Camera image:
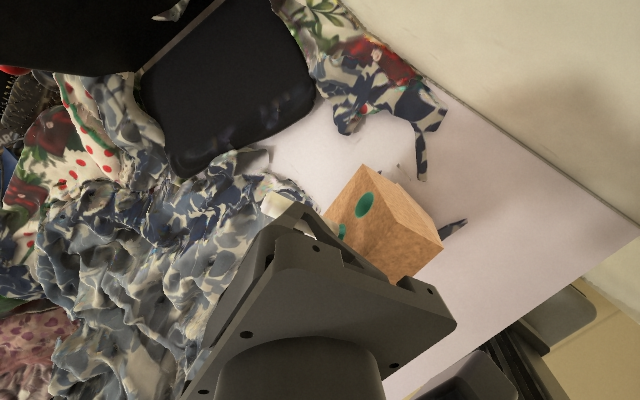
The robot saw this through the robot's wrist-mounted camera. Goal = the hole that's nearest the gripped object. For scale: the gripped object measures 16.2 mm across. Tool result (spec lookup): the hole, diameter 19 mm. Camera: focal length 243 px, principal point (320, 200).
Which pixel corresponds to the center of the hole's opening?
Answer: (337, 236)

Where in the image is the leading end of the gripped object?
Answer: (335, 234)

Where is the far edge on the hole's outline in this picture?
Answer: (332, 233)

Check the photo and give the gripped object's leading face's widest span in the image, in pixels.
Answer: 20 px

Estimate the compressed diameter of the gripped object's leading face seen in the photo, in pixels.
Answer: 7 px

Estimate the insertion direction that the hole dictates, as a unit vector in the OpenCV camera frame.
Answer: [0.83, 0.44, 0.33]

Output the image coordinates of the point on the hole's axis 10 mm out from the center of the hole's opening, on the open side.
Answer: (326, 231)

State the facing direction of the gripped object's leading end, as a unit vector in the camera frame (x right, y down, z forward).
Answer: [0.86, 0.44, 0.26]

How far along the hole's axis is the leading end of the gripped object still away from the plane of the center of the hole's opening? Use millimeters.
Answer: 3.2 mm

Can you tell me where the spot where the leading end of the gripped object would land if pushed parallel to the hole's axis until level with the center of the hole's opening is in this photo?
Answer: (338, 236)

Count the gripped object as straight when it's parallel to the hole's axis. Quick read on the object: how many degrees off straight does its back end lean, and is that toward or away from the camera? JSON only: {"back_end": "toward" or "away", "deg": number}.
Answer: {"back_end": "away", "deg": 4}
